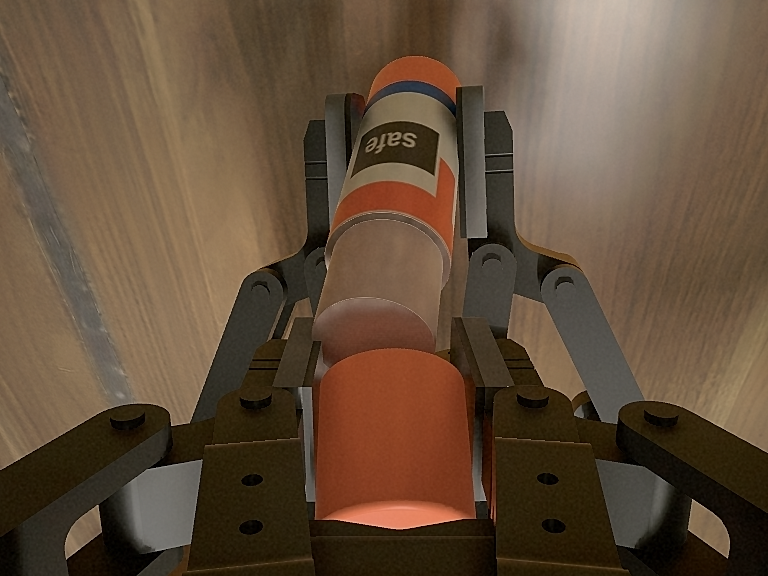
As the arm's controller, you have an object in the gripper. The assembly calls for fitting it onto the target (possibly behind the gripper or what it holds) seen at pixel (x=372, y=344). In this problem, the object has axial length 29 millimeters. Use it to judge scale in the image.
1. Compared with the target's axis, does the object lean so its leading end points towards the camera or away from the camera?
Towards

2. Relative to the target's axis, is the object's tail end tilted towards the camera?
No

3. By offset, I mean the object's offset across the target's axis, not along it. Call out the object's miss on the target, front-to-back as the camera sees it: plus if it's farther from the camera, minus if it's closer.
+4.4 mm

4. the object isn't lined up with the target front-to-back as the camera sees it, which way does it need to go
forward, toward the camera
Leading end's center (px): (392, 389)
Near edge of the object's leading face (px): (401, 348)
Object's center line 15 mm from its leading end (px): (393, 462)
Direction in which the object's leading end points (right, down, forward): [-0.01, -0.77, 0.63]
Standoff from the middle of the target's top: 6.5 mm
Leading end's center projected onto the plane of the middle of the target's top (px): (395, 363)
